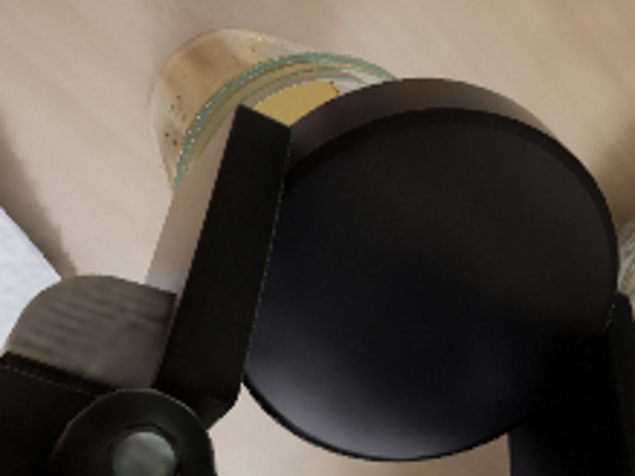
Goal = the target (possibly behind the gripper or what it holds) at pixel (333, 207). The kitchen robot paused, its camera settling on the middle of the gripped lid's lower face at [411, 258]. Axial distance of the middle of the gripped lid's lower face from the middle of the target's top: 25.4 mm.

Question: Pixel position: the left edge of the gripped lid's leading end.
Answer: [220, 269]
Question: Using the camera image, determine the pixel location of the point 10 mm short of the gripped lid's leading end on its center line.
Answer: [428, 295]
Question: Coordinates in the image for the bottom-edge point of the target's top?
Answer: [337, 337]
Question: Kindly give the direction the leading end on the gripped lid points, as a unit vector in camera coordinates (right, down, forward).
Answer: [-0.22, -0.41, 0.89]
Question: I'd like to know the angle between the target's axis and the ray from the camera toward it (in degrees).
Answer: 22
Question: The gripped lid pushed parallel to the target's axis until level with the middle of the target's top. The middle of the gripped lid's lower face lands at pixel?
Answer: [357, 209]
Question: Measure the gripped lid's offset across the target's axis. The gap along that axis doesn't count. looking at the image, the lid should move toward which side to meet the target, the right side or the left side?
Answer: the left side
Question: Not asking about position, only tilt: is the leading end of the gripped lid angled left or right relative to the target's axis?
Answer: right
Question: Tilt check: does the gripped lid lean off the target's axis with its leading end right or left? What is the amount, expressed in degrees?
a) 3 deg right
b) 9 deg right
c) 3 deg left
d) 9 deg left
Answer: b
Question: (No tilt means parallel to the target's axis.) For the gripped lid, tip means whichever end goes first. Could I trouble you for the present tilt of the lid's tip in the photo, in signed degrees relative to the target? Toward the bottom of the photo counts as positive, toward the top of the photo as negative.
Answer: -9°
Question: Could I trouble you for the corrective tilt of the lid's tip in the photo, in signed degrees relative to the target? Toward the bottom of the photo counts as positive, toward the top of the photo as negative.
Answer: +9°
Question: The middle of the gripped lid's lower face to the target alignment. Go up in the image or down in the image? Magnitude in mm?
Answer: 0.7 mm up
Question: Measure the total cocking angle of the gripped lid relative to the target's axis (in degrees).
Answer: 12
